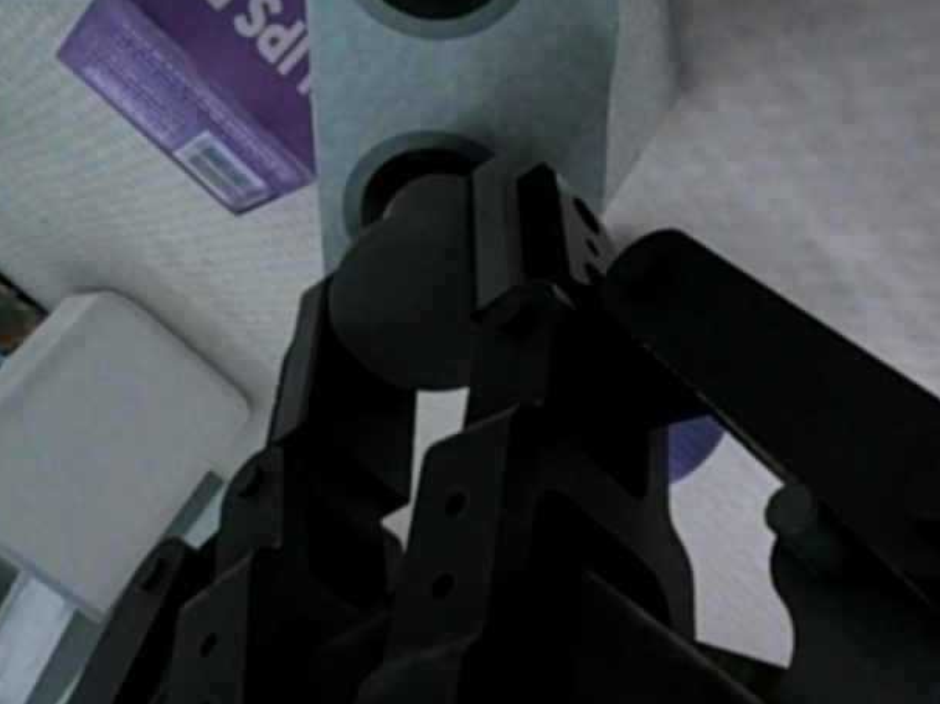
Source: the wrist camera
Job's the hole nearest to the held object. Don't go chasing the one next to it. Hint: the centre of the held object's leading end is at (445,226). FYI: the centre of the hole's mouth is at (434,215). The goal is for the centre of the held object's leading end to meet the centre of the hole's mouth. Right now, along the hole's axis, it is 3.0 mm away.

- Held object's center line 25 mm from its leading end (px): (429,305)
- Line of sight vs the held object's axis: 29°
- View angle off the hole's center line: 30°
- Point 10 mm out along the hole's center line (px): (427,244)
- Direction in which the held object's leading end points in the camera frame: [0.07, -0.51, 0.86]
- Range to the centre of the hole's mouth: 19.3 cm
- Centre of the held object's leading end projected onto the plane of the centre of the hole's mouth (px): (447,218)
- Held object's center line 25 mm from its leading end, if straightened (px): (430,306)
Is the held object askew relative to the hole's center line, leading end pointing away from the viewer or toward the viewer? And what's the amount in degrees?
0°
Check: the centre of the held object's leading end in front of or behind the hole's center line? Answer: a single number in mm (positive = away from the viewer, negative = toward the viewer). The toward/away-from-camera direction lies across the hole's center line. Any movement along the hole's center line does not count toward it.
0
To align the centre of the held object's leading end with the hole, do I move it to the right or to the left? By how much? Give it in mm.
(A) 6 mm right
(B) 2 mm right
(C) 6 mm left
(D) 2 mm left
D
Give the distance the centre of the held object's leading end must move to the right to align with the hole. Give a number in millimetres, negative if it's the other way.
-2
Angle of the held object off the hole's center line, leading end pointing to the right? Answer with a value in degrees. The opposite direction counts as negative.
0
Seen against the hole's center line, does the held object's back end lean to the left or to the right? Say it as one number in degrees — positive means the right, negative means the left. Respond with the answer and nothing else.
0
